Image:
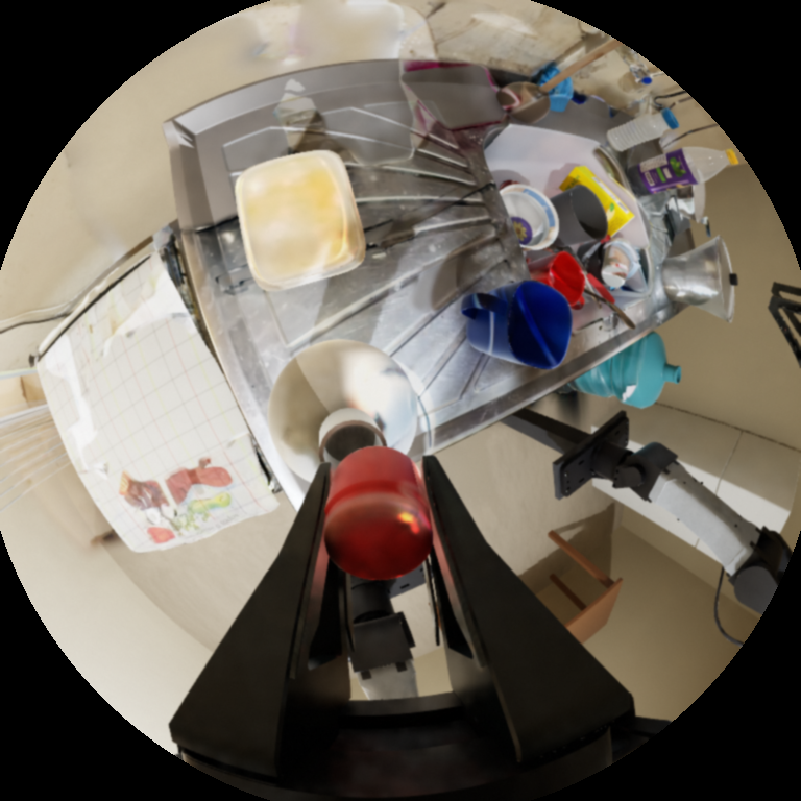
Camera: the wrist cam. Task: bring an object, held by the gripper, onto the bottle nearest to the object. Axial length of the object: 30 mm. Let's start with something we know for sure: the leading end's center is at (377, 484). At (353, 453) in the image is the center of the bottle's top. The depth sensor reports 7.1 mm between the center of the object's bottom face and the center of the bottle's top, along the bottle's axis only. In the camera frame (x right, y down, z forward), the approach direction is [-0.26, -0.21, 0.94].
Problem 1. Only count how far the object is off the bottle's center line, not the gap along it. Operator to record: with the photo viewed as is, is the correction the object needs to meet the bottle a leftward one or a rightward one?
Leftward
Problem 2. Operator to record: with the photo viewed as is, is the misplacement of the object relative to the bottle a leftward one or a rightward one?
Rightward
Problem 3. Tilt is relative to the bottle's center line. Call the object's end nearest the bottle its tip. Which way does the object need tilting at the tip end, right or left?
Left
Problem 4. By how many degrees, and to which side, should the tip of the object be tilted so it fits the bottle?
10° to the left
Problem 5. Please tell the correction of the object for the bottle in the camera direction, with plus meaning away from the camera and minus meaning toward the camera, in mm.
-9.8 mm
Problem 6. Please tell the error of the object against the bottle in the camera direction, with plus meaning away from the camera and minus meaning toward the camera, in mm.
+9.8 mm
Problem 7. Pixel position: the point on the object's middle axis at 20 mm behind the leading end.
(378, 523)
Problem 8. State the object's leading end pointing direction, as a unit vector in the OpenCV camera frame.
[-0.08, -0.24, 0.97]
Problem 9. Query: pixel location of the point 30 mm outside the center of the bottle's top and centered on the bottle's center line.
(368, 503)
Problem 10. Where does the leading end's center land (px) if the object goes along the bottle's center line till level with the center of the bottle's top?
(373, 474)
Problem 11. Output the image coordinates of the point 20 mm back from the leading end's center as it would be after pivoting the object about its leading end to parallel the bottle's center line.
(392, 521)
